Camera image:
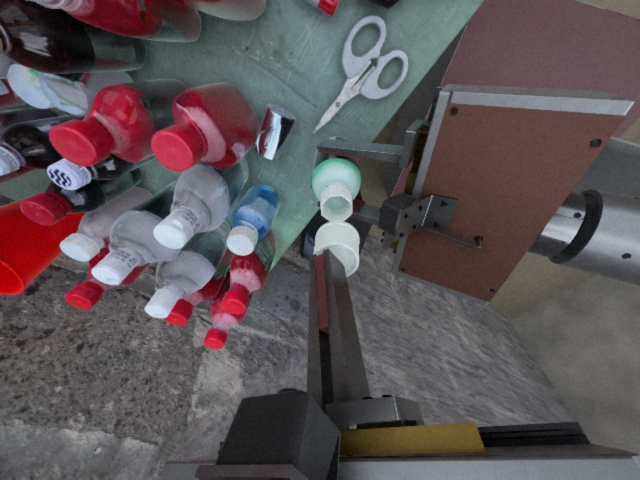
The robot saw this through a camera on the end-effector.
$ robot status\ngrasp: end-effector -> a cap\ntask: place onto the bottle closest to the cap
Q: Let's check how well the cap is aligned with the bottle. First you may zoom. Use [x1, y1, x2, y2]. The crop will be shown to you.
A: [290, 180, 390, 280]
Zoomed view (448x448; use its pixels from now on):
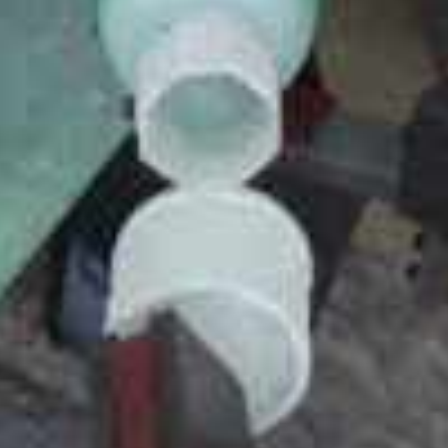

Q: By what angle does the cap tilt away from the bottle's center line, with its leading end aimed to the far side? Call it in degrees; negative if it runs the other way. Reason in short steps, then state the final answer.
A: If it were straight, the cap would be seen about 38° from end-on
It's seen about 35° from end-on
Its tail end leans 38 - 35 = 3° to the near side, so its leading end points to the far side
So: 3

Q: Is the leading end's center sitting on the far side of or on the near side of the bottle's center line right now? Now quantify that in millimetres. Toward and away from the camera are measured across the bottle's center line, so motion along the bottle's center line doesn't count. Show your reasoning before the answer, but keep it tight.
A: Leading end at (212, 262), bottle at (208, 129)
Gap along the axis ≈ 22.5 mm
Pushed straight on, it lands at (210, 184)
Its miss has a component of 54.4 px to the far side
Scale that way ≈ 4.9 px/mm
Offset = 54.4 / 4.9 = 11.1 mm
So: 11.1 mm to the far side

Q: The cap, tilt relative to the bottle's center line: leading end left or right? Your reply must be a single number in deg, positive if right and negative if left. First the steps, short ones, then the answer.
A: Leading end at (212, 262)
20 mm back along its center line: (206, 341)
If it were straight, that would be at (213, 348)
The difference has a component of 7.4 px left
At about 6.94 px/mm, that's 7.4 / 6.94 = 1.1 mm
Its tail end leans asin(1.1 / 20) = 3° that way, so its leading end points right
So: 3
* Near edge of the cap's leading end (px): (210, 177)
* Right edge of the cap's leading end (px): (311, 263)
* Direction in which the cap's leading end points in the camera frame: [0.10, -0.57, 0.82]
